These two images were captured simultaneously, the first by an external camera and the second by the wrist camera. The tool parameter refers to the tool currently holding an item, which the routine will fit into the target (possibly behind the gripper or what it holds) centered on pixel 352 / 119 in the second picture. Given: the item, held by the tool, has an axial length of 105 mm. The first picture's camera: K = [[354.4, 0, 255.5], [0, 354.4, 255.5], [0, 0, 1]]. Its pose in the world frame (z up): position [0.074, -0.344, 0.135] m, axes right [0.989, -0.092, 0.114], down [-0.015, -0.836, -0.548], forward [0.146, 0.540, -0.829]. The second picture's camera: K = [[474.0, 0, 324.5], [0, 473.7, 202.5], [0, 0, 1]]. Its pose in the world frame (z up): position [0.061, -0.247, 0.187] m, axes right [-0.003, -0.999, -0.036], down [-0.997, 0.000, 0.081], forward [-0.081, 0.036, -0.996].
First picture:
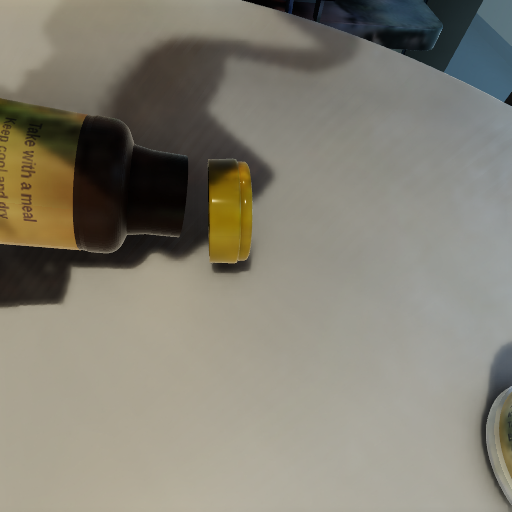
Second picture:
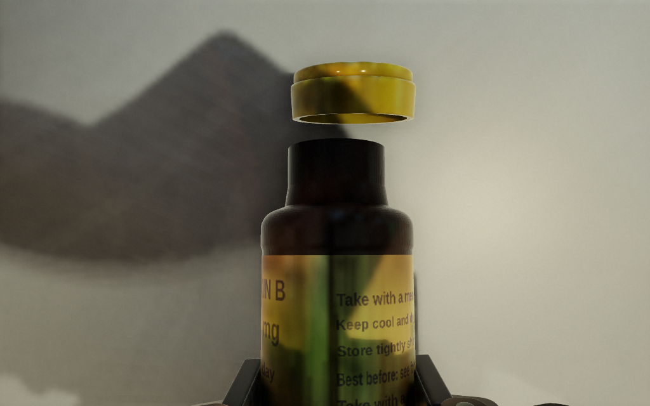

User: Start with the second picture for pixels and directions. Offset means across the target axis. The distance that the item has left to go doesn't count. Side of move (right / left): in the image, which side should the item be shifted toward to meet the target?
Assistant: Right

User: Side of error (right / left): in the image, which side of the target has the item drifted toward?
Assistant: Left

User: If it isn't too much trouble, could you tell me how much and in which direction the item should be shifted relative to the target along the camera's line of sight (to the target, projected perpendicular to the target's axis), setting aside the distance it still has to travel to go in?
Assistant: 2.6 mm away from the camera

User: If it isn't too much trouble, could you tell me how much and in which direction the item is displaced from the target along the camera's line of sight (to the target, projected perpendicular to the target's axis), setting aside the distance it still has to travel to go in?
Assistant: 2.6 mm toward the camera

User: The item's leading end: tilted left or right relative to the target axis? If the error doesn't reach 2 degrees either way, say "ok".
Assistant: ok

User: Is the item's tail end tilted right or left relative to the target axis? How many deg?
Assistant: 1 degree right

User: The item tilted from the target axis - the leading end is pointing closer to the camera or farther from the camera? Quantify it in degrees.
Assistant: 11 degrees farther
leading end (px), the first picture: (182, 197)
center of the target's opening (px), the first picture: (208, 211)
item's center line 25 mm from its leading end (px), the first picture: (115, 188)
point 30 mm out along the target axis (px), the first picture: (130, 211)
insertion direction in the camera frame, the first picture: [0.99, -0.02, 0.14]
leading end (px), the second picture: (336, 149)
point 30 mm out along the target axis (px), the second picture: (352, 208)
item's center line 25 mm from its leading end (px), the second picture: (336, 224)
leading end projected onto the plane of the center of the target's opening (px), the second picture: (336, 118)
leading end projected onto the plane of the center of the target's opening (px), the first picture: (208, 197)

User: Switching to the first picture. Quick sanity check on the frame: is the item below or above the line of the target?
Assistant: Above

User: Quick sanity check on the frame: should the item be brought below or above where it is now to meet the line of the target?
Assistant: Below
